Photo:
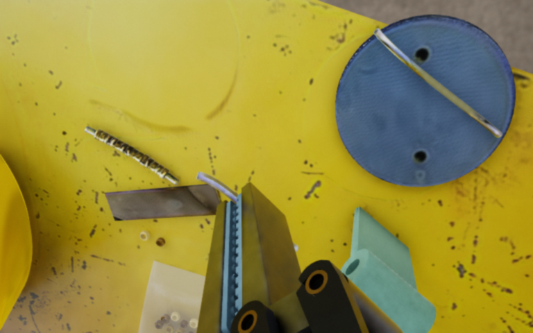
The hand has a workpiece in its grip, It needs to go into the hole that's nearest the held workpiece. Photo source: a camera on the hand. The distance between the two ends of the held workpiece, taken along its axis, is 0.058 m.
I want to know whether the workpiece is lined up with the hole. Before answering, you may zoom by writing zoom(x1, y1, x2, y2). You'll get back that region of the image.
zoom(240, 213, 360, 333)
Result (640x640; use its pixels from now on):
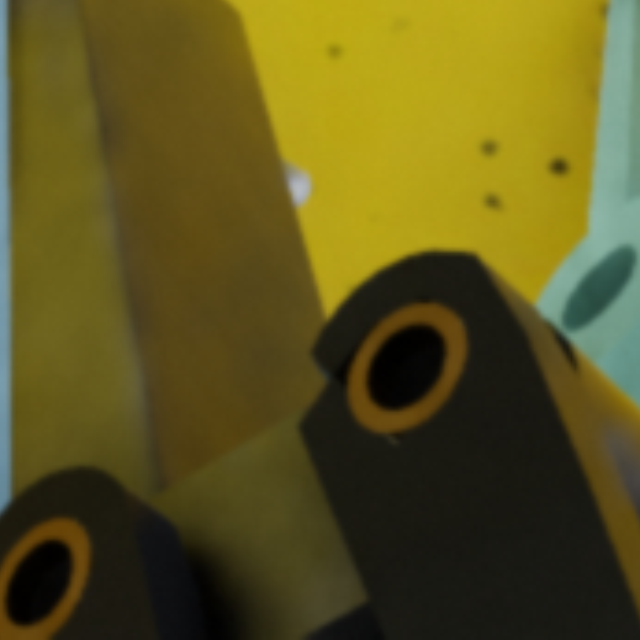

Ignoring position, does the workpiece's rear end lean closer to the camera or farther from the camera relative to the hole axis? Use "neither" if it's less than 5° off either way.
closer

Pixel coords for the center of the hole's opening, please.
(598, 288)

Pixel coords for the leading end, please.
(300, 194)

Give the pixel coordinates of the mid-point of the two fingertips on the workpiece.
(64, 13)

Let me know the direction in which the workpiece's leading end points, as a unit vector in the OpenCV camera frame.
[0.67, 0.61, 0.43]

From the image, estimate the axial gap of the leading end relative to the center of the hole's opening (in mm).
25 mm

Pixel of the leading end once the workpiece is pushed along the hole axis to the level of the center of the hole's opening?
(526, 382)

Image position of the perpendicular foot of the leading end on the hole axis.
(375, 101)
